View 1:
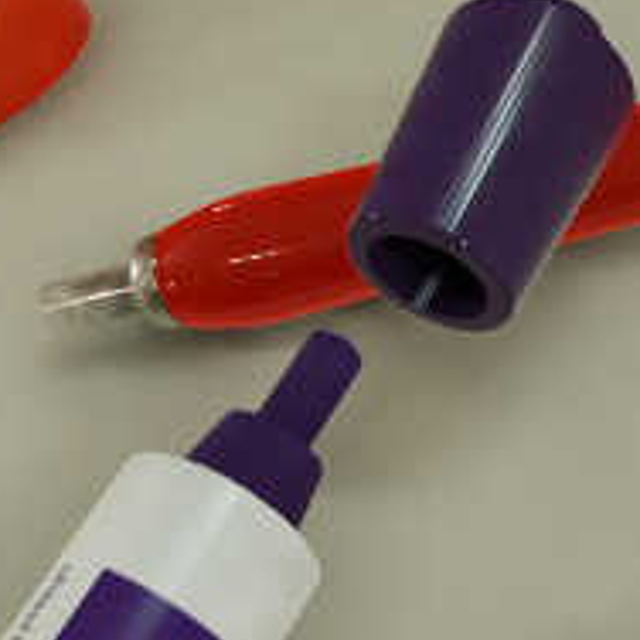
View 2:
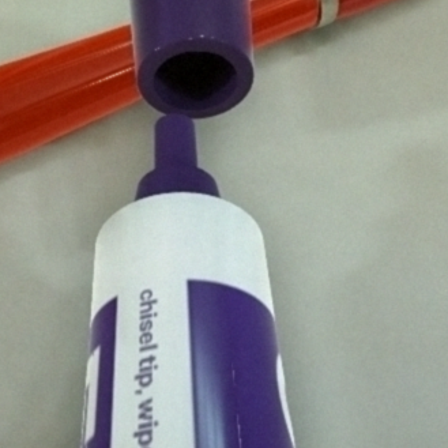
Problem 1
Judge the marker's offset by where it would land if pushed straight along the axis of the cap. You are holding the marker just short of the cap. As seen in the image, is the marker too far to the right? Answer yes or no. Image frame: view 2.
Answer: No
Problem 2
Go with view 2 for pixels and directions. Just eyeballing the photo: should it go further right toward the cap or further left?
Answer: It should go further right.
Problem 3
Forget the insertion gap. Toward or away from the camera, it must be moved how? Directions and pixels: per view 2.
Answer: Away from the camera
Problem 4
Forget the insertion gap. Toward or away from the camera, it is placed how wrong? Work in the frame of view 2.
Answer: Too much toward the camera
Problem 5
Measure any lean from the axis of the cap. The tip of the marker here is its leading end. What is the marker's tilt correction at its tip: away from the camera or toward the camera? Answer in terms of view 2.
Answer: The tip needs 6° toward the camera.
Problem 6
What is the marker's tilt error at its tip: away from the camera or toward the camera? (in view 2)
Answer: The tip is off by 6° away from the camera.
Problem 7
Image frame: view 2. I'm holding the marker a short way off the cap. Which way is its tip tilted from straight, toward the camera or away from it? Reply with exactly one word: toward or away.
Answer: away
